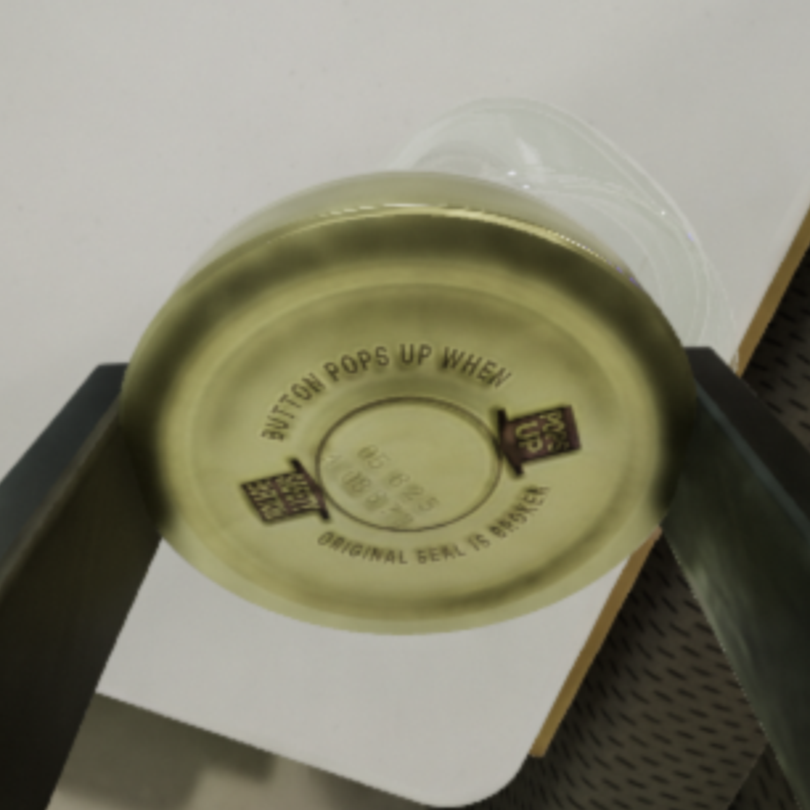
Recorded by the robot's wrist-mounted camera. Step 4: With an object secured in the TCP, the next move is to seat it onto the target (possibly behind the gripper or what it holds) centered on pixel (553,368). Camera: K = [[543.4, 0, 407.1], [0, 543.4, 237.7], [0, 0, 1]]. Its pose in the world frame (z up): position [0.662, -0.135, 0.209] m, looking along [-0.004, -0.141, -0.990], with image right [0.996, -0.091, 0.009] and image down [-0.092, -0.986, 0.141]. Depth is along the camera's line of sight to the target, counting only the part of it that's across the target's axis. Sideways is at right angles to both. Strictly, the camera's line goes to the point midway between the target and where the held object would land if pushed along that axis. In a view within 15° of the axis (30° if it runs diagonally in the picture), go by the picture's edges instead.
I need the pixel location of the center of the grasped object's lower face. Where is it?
[408, 404]
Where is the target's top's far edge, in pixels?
[610, 531]
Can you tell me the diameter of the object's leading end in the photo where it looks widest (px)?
505
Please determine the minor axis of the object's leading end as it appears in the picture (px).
396
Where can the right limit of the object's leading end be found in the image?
[657, 334]
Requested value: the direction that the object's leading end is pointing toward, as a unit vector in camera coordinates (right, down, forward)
[-0.02, -0.43, 0.90]
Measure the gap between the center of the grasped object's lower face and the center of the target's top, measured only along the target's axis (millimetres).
10.3
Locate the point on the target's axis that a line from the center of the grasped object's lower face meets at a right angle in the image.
[575, 397]
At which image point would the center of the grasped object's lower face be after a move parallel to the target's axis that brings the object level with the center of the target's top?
[407, 374]
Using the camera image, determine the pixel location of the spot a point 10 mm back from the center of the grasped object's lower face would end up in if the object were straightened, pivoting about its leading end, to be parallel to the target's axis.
[409, 443]
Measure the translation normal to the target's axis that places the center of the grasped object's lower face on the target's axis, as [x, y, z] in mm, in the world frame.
[22.1, -1.1, 0.0]
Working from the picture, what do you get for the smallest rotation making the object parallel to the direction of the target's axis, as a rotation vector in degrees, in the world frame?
[-17, 1, 0]
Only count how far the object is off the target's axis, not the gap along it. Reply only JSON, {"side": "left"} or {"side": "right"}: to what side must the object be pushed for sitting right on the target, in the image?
{"side": "right"}
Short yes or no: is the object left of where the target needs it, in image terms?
Yes
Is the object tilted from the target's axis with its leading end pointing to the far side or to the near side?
near side
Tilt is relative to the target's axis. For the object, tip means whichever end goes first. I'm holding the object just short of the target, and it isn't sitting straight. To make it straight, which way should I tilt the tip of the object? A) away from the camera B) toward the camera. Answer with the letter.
A
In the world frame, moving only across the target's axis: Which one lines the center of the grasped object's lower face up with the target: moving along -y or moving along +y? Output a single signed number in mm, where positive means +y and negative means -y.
-1.1
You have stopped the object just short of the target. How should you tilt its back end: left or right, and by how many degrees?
Right, 6°
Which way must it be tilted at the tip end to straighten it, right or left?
left
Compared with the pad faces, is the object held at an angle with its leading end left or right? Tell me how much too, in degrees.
0°
